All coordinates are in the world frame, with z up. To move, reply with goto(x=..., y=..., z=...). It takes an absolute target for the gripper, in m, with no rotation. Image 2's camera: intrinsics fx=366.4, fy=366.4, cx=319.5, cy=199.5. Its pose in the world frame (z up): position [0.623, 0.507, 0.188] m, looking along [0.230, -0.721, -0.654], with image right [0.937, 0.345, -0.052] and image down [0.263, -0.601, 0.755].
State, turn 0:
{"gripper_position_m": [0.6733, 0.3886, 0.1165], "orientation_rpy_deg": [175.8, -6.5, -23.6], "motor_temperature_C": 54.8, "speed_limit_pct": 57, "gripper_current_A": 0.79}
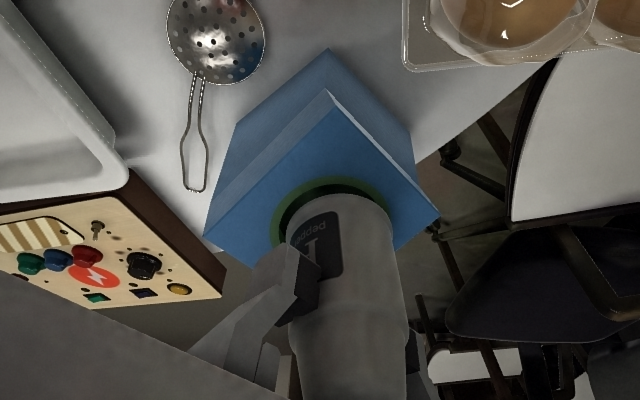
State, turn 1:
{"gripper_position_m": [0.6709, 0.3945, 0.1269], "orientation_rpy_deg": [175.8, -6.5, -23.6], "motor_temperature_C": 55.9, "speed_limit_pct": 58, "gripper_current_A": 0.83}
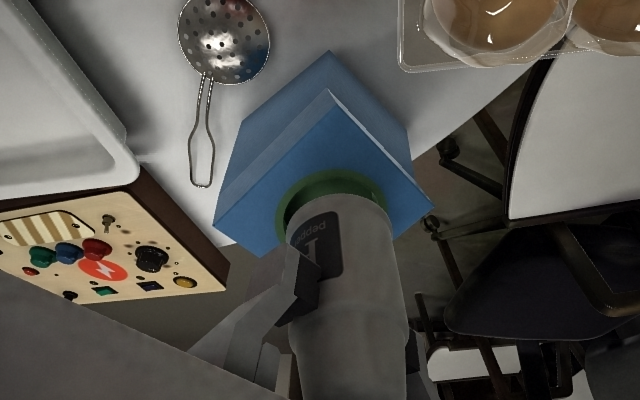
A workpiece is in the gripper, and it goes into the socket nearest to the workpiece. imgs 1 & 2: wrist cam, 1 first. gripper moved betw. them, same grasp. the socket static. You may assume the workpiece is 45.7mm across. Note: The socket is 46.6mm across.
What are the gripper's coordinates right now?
[0.6709, 0.3945, 0.1269]

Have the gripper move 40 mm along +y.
goto(x=0.6709, y=0.4345, z=0.1269)
